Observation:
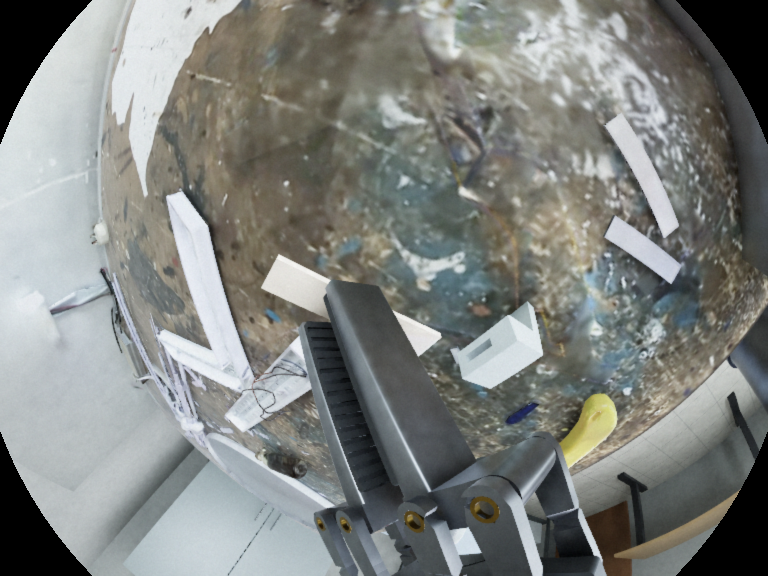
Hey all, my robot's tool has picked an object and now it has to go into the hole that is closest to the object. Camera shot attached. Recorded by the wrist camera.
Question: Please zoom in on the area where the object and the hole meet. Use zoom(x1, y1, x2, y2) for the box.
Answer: zoom(380, 260, 530, 410)
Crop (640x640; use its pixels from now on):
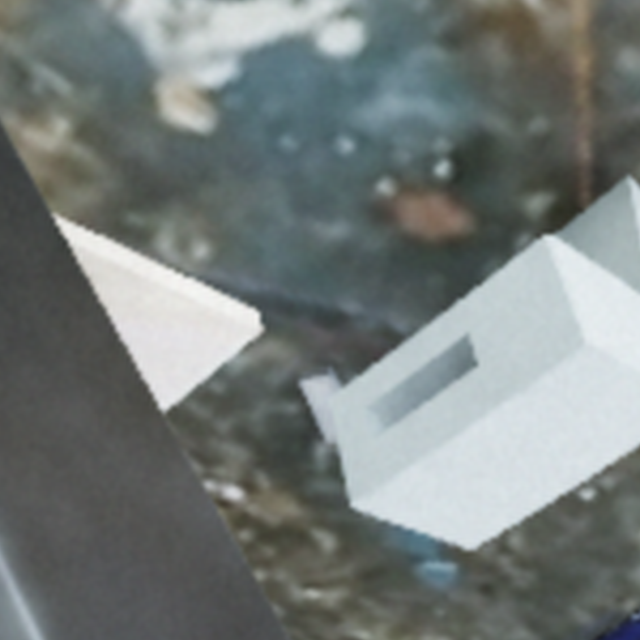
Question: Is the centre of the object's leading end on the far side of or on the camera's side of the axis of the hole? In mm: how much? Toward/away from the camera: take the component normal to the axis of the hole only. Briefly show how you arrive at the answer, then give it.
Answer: Leading end at (211, 363), hole at (419, 388)
Gap along the axis ≈ 31.4 mm
Pushed straight in, it lands at (407, 446)
Its miss has a component of 14.2 px towards the camera
Scale that way ≈ 5.78 px/mm
Offset = 14.2 / 5.78 = 2.5 mm
So: Camera's side, 2.5 mm
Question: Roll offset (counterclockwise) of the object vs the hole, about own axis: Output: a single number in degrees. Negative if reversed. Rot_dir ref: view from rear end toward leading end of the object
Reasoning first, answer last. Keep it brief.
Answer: Across its leading end, its midline runs from (166, 402) to (259, 320)
Matched to the hole, that would run from (166, 399) to (260, 324)
So it's rolled about 3° counterclockwise
So: 3
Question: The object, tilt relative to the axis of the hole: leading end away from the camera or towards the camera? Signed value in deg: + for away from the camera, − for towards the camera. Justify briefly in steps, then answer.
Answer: Leading end at (211, 363)
10 mm back along its center line: (136, 330)
If it were straight, that would be at (136, 330)
The difference has a component of 0.4 px away from the camera
At about 5.18 px/mm, that's 0.4 / 5.18 = 0.1 mm
Its rear end leans asin(0.1 / 10) = 1° that way, so its leading end points towards the camera
So: -1
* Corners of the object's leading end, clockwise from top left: (165, 392), (257, 311), (262, 330), (167, 412)
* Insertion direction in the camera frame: [0.83, 0.43, 0.37]
